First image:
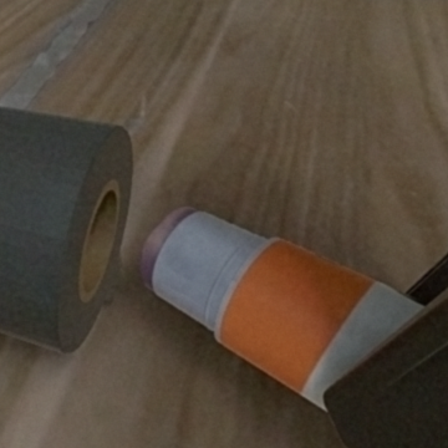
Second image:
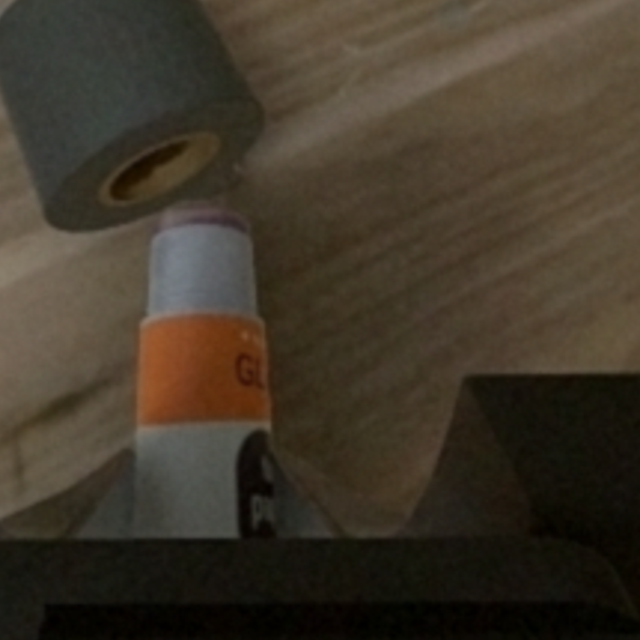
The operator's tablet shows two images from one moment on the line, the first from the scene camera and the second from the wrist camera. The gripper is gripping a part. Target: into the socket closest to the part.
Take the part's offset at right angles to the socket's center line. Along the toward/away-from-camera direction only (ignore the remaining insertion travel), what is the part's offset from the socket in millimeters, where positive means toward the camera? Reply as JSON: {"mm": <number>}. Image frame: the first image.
{"mm": -1.9}
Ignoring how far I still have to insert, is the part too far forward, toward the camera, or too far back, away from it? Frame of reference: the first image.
It's too far back.
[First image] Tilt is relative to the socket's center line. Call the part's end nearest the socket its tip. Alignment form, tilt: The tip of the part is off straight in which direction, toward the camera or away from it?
The tip is off straight by 22° away from the camera.
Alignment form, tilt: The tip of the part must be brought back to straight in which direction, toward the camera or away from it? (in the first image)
The tip must be brought back 22° toward the camera.
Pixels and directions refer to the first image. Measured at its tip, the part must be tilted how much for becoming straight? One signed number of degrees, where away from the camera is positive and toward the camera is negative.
-22°
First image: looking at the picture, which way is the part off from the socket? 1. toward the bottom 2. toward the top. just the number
2
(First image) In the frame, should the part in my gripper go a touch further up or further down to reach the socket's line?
down
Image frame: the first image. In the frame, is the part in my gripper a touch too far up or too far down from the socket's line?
up
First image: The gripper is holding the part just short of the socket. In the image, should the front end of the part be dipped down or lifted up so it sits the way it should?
down
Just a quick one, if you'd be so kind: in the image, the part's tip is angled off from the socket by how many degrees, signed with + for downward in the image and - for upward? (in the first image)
-14°
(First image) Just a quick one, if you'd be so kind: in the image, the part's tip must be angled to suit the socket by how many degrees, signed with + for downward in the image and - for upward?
+14°
